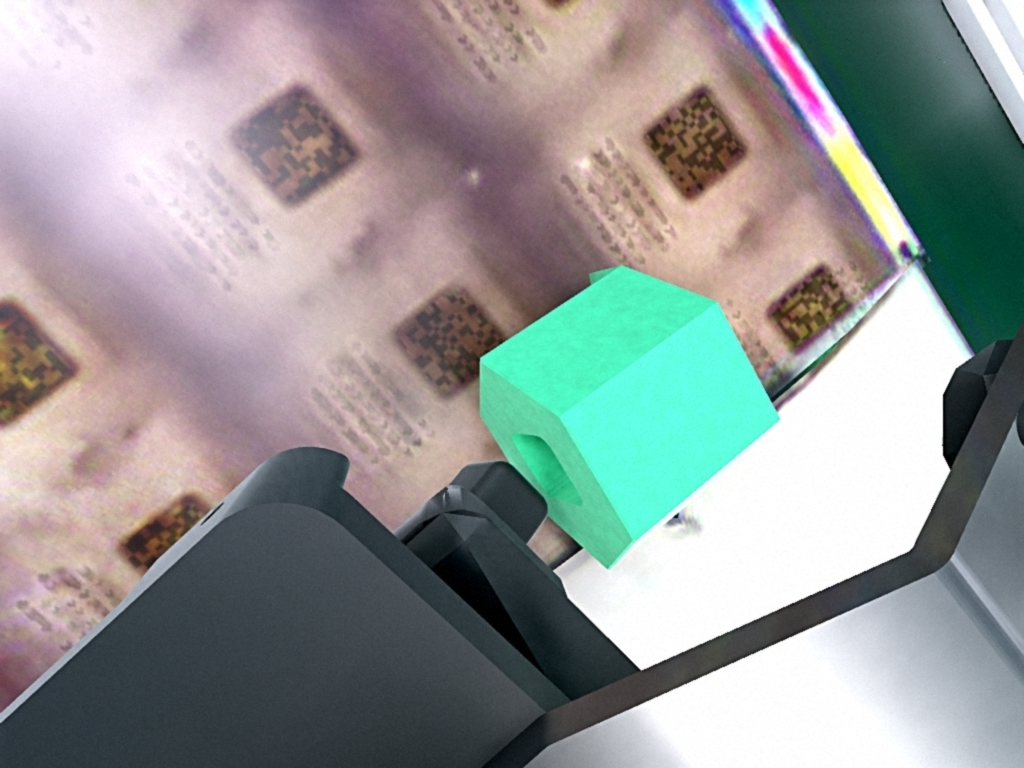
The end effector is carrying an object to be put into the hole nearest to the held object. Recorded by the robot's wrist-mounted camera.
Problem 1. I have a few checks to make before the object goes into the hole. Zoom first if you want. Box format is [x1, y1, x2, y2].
[470, 370, 630, 530]
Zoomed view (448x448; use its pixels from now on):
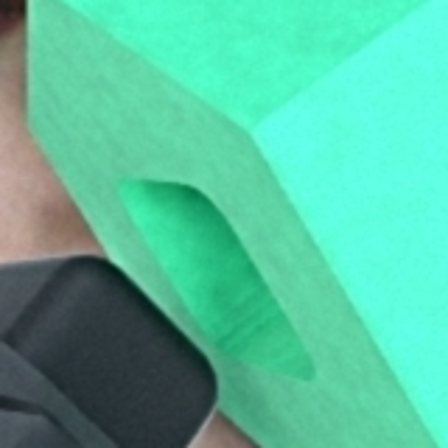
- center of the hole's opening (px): (211, 276)
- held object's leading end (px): (115, 311)
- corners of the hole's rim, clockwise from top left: (105, 175), (207, 186), (330, 389), (215, 352)
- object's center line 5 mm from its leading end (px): (81, 354)
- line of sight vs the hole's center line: 74°
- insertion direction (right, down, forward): [0.78, -0.54, 0.31]
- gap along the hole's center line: 0.73 cm
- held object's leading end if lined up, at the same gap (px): (144, 326)
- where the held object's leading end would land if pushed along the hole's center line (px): (180, 262)
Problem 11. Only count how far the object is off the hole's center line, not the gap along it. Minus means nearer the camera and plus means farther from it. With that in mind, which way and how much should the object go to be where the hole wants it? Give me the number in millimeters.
-5.3 mm
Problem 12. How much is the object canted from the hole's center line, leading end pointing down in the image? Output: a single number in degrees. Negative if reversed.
-15
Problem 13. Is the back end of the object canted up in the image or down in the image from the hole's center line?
down
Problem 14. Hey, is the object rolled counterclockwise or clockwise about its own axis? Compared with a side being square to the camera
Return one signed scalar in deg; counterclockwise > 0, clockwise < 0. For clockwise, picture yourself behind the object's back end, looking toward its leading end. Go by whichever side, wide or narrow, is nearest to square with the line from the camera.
-21
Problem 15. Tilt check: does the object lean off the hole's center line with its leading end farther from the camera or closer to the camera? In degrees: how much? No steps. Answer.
farther, 7°
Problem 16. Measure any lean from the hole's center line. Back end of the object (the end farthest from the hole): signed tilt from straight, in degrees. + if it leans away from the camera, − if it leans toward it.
-7°
